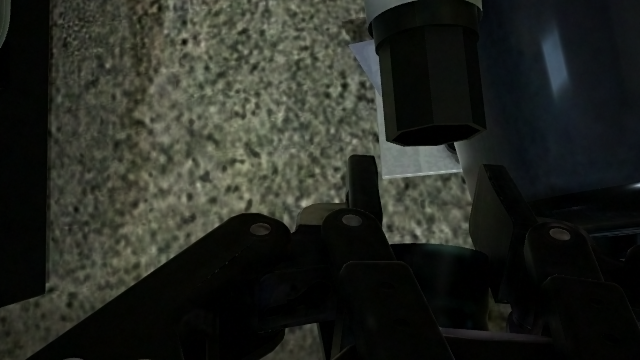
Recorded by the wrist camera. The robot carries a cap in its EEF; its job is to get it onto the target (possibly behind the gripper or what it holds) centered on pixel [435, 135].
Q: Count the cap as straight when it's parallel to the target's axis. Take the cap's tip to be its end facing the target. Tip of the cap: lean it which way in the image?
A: Left
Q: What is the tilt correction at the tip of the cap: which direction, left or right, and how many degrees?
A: Left, 6.3°
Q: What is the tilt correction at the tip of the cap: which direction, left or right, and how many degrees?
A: Left, 6.3°
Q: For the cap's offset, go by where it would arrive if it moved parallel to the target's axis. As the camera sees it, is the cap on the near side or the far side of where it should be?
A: the far side
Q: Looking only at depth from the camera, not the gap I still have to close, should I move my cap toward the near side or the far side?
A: Toward the near side.
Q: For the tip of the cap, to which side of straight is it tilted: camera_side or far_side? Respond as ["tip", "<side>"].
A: ["tip", "far_side"]
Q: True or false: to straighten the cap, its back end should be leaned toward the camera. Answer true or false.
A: false
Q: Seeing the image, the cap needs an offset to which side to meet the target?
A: The right
